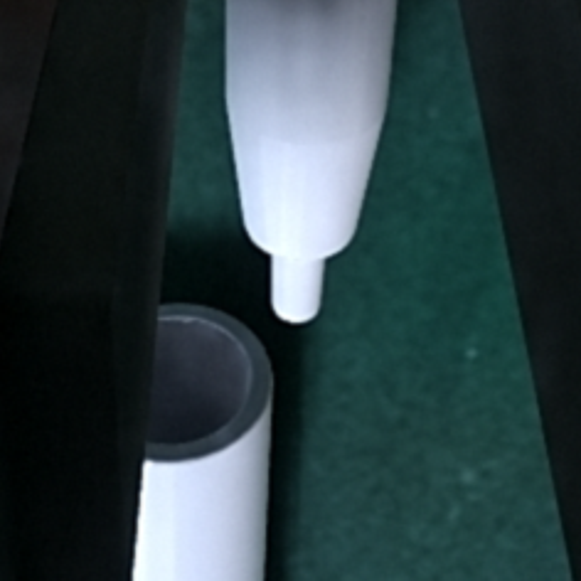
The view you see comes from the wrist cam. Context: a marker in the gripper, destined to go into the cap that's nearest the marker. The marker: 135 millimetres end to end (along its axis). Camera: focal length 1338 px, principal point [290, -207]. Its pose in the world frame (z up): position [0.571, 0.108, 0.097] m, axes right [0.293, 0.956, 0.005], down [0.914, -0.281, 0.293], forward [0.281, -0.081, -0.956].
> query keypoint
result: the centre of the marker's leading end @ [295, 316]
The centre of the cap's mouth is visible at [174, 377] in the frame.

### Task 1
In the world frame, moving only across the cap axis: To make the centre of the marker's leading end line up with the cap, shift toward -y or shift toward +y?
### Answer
-y

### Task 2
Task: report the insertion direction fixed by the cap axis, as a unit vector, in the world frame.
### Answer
[0.94, -0.31, -0.15]

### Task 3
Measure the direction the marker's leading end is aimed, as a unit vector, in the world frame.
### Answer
[0.94, -0.33, -0.11]

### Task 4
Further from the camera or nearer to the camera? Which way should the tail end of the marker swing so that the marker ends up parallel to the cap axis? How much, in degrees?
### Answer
nearer, 2°

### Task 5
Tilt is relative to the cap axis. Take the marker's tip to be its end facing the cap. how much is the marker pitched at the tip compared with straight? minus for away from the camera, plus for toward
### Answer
+2°

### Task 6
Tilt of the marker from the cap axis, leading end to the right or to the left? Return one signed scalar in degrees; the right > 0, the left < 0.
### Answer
-1

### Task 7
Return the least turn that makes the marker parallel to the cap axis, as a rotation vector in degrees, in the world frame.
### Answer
[1, 2, 1]

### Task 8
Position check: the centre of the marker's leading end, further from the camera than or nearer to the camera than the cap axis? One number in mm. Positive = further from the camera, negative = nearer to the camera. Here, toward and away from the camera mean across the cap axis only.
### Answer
-6
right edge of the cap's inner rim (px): [249, 377]
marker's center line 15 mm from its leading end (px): [304, 133]
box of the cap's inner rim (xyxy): [99, 319, 248, 442]
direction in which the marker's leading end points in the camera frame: [-0.04, 0.92, 0.39]
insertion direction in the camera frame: [-0.03, 0.90, 0.43]
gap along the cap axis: 13 mm
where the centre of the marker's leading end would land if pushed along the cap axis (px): [290, 447]
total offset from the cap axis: 10 mm
